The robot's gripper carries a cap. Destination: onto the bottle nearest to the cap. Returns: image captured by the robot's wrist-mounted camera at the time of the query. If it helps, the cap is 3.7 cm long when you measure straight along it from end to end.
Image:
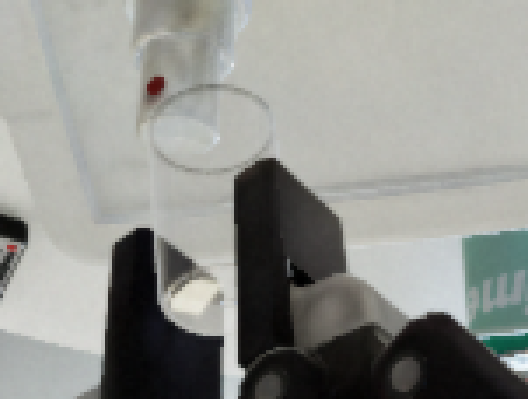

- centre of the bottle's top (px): (176, 137)
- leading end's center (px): (211, 130)
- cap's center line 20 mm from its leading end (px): (219, 218)
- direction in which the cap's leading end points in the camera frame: [-0.14, -0.66, 0.74]
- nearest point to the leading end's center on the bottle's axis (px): (175, 158)
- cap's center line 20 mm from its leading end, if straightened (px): (205, 232)
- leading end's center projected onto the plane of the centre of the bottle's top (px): (213, 109)
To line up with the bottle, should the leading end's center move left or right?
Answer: left
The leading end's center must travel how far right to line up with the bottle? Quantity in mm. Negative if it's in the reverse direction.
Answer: -6.4
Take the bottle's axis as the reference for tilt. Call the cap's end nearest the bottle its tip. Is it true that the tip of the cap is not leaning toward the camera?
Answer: Yes
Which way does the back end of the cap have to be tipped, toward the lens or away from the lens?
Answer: Away from the lens
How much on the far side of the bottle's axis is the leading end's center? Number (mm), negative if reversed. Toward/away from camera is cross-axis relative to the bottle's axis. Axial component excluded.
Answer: -11.3
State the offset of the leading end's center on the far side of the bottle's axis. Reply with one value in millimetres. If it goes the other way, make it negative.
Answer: -11.3
